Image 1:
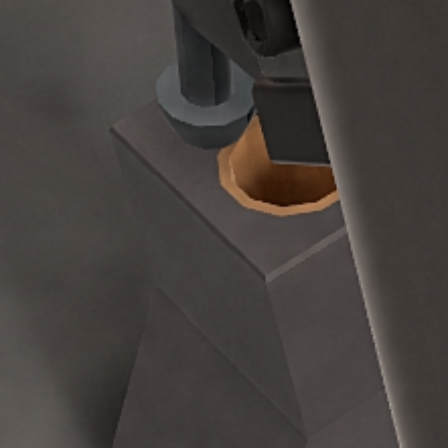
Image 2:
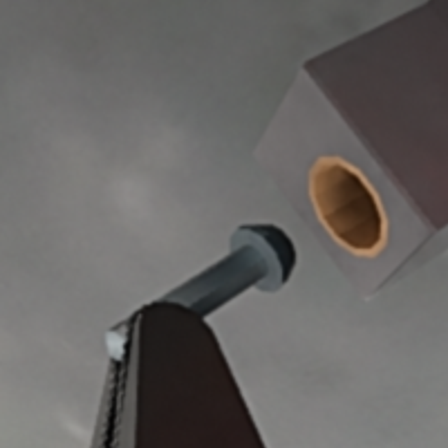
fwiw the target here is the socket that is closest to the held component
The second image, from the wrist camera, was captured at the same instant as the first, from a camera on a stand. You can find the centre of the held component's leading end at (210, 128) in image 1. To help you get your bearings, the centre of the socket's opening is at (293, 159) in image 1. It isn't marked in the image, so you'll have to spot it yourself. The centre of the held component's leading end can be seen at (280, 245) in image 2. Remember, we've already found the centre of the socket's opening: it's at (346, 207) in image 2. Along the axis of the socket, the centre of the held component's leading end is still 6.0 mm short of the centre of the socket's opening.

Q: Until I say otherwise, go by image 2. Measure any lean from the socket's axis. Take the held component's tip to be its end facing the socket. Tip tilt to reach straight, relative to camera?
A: 7° toward the camera.

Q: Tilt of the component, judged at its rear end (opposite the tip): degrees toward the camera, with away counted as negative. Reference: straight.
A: 7°

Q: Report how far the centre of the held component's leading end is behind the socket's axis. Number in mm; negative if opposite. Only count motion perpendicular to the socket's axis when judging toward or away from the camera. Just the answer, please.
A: 5.3

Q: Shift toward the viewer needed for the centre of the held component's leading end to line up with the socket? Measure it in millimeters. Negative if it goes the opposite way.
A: 5.3
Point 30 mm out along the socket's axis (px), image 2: (107, 346)
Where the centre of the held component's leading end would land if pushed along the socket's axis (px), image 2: (321, 221)
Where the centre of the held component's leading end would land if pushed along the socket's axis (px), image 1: (226, 185)

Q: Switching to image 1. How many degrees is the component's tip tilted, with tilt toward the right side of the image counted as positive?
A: -7°

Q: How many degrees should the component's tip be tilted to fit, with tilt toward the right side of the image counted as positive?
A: 7°
